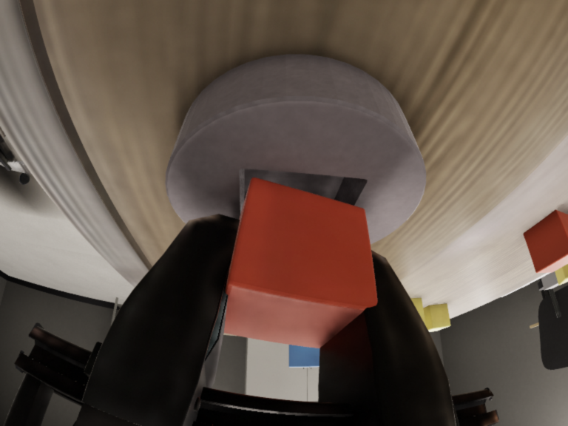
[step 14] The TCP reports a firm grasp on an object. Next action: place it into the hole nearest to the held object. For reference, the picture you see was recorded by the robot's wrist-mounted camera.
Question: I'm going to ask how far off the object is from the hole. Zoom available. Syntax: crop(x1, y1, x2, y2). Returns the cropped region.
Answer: crop(130, 100, 390, 360)
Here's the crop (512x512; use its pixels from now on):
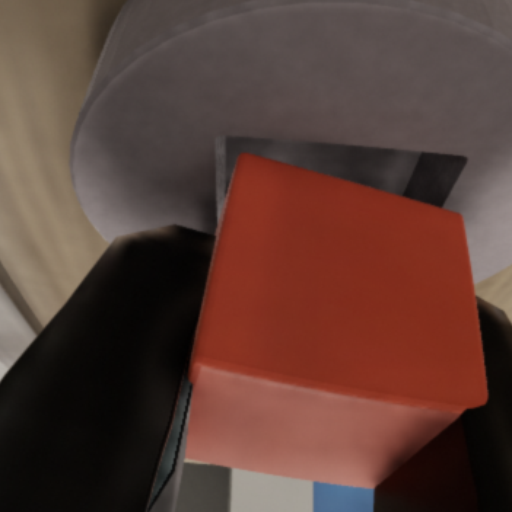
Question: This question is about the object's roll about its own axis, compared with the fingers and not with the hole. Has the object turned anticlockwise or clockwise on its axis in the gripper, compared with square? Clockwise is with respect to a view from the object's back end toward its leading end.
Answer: clockwise
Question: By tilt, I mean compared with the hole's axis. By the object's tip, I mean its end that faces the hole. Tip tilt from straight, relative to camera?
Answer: 10° away from the camera.
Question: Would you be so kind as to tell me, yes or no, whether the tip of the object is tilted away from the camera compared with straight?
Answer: Yes
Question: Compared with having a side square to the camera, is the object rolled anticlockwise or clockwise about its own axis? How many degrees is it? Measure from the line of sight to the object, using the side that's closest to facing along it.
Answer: 16 deg clockwise
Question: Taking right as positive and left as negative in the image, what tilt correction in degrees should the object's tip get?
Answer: -3°
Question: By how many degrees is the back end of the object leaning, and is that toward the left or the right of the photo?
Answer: 3°, toward the left.
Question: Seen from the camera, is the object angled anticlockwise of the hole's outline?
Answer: No
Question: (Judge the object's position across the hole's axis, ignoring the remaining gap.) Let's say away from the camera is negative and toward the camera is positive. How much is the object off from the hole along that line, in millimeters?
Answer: -1 mm
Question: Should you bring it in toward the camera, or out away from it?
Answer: In toward the camera
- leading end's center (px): [320, 251]
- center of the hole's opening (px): [328, 215]
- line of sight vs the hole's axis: 57 deg
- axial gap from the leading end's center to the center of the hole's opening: 5 mm
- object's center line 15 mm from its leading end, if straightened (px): [321, 354]
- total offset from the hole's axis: 2 mm
